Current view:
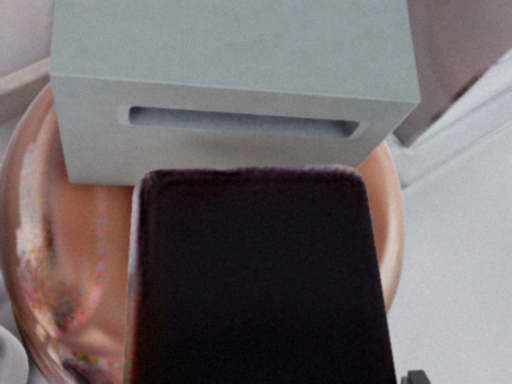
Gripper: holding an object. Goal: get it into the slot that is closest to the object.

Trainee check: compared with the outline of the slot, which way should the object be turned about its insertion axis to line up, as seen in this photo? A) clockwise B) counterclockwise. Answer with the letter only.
A
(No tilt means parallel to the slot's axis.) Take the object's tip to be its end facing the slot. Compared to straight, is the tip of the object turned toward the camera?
No
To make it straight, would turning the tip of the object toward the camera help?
Yes
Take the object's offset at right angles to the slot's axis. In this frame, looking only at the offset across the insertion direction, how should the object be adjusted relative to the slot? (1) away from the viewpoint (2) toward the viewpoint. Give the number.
1
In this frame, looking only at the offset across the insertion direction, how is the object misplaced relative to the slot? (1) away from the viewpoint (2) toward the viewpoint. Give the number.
2
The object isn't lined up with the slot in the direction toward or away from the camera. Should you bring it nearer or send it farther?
Farther
